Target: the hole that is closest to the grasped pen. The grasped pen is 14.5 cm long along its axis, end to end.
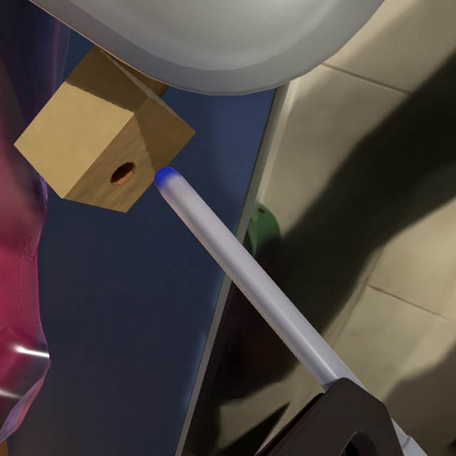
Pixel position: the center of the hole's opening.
[123, 173]
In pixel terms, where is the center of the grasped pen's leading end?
[161, 172]
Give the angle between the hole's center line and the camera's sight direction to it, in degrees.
61
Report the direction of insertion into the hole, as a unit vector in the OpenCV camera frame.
[-0.68, -0.68, 0.27]
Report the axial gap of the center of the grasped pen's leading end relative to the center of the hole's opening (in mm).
9.0
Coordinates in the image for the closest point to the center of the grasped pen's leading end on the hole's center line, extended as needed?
[140, 192]
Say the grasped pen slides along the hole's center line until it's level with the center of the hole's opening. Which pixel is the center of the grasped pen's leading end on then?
[143, 154]
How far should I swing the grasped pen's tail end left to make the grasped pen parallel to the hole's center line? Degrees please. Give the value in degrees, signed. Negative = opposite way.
-4
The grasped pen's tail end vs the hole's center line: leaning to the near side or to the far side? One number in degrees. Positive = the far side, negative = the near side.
0
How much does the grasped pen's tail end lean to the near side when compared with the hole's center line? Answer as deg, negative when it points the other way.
0
